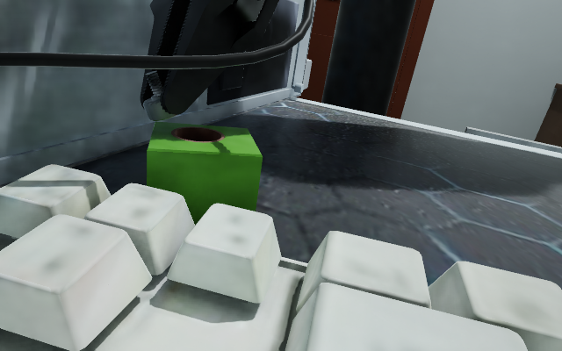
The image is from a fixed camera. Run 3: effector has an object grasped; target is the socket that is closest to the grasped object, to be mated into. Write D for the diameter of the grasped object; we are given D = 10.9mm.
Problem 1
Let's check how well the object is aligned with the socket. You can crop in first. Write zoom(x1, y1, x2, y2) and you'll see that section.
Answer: zoom(70, 40, 270, 240)
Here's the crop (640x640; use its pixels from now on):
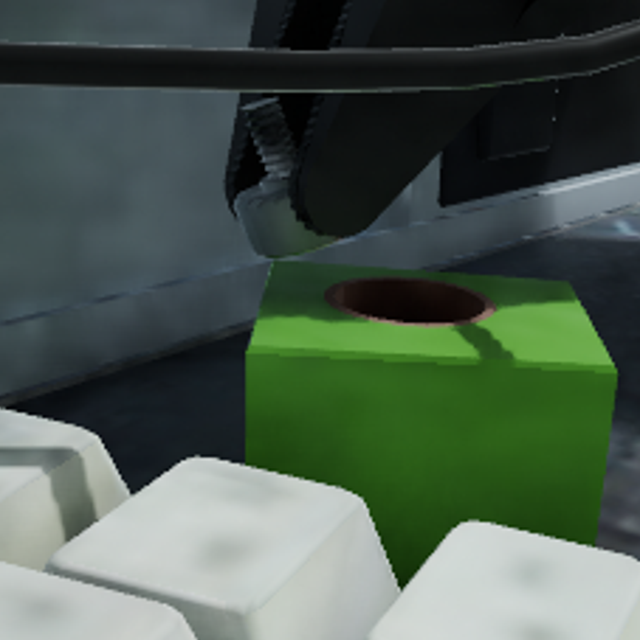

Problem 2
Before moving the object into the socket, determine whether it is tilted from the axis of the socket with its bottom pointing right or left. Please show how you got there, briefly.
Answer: Bottom at (312, 236)
10 mm back along its center line: (271, 133)
If it were straight, that would be at (314, 129)
The difference has a component of 43.3 px left
At about 11.66 px/mm, that's 43.3 / 11.66 = 3.7 mm
Its top leans asin(3.7 / 10) = 22° that way, so its bottom points right
So: right

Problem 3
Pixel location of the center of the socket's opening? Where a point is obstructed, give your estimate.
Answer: (411, 300)

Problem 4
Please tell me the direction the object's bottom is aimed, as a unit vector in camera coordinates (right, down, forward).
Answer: [0.22, 0.85, 0.47]

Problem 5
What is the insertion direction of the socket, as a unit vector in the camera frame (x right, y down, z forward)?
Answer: [-0.14, 0.92, 0.37]

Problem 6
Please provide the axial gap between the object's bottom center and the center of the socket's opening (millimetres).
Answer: 5.3 mm

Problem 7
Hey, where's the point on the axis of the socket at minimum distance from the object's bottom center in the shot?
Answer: (414, 247)

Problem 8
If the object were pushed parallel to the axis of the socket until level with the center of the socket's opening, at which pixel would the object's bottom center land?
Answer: (310, 291)
